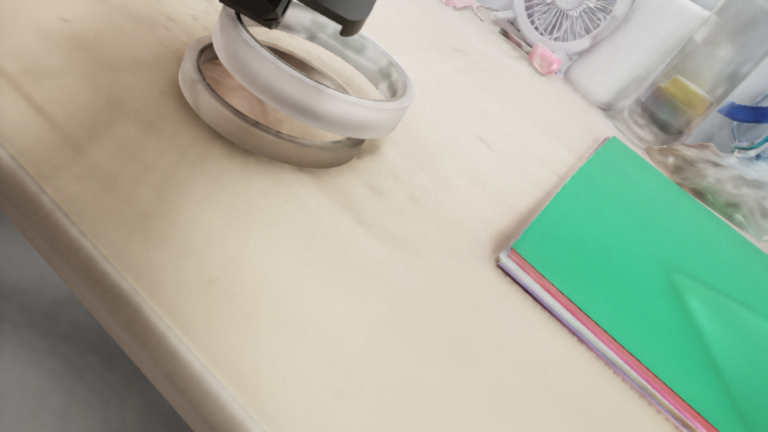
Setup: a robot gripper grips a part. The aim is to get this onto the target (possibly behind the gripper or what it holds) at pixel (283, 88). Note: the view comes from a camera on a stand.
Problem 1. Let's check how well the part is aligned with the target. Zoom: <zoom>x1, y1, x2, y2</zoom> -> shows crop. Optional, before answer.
<zoom>40, 0, 450, 410</zoom>
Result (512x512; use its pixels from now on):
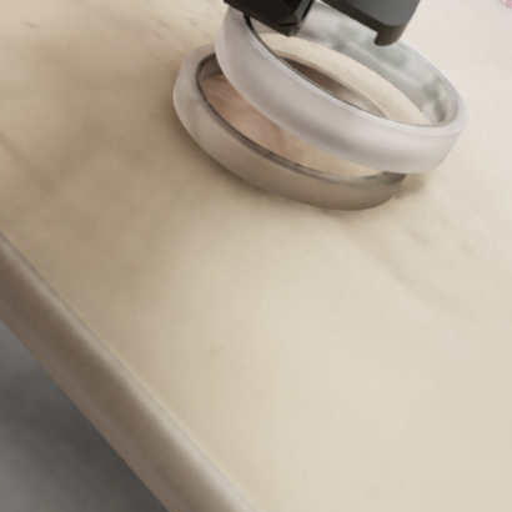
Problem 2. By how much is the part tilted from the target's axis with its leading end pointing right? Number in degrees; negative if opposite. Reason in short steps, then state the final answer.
Leading end at (339, 94)
10 mm back along its center line: (350, 71)
If it were straight, that would be at (349, 71)
The difference has a component of 0.2 px right
At about 2.8 px/mm, that's 0.2 / 2.8 = 0.1 mm
Its tail end leans asin(0.1 / 10) = 1° that way, so its leading end points left
Final answer: -1
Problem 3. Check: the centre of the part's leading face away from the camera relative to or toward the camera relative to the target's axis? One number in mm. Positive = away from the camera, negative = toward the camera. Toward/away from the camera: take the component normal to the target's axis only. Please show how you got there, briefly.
Leading end at (339, 94), target at (304, 110)
Gap along the axis ≈ 5.8 mm
Pushed straight on, it lands at (333, 107)
Its miss has a component of 15.1 px away from the camera
Scale that way ≈ 1.18 px/mm
Offset = 15.1 / 1.18 = 12.8 mm
Final answer: 12.8
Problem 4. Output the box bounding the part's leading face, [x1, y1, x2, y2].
[215, 24, 447, 173]
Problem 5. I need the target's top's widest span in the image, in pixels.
252
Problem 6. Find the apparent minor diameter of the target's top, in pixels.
108
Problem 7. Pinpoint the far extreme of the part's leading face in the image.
(355, 54)
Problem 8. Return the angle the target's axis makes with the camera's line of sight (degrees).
64
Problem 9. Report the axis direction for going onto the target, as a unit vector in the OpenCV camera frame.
[-0.46, 0.70, 0.54]
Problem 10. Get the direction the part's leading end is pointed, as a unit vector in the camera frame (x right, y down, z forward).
[-0.47, 0.71, 0.53]
